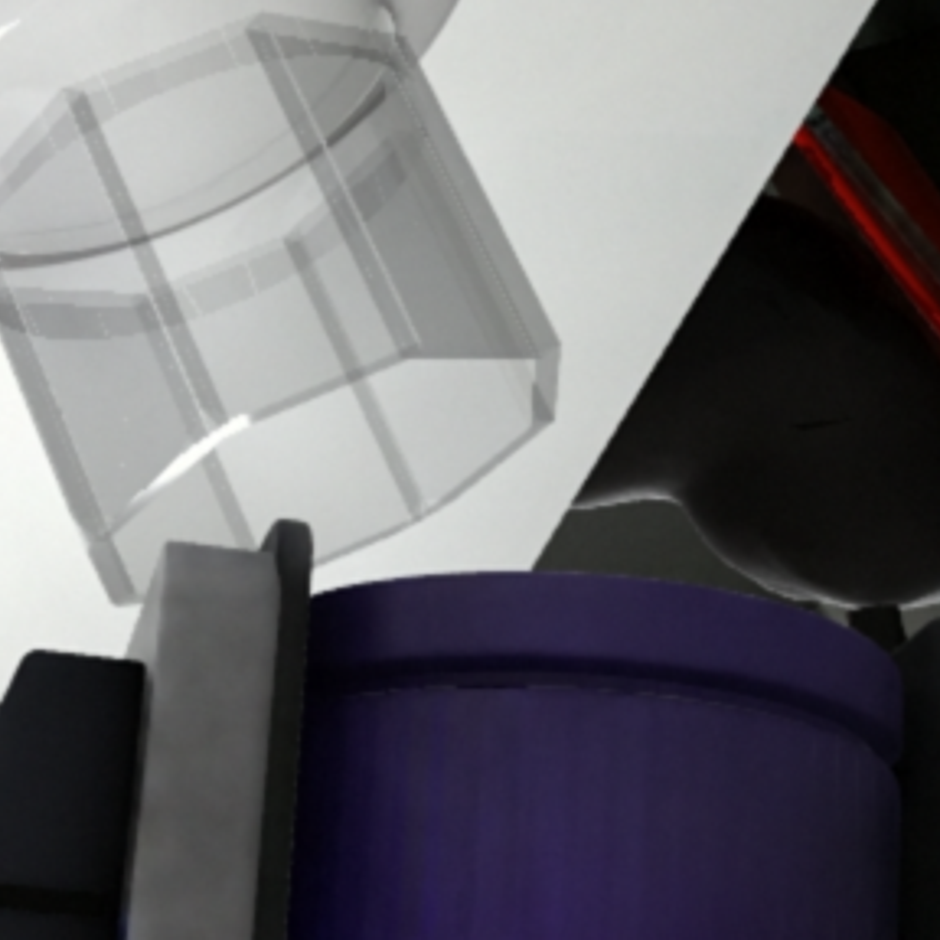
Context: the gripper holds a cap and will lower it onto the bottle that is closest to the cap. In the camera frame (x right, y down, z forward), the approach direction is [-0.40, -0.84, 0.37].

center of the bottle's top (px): (332, 480)
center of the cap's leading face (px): (568, 667)
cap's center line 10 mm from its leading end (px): (560, 874)
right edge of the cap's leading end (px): (909, 674)
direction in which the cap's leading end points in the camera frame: [0.06, -0.92, 0.38]
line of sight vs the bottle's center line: 70°
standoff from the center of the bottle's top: 13.7 mm
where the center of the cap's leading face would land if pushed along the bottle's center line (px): (453, 428)

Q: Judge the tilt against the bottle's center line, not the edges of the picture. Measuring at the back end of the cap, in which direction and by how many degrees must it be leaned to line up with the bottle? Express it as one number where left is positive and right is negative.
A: -27°

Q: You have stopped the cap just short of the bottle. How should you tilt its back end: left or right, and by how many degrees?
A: Right, 27°
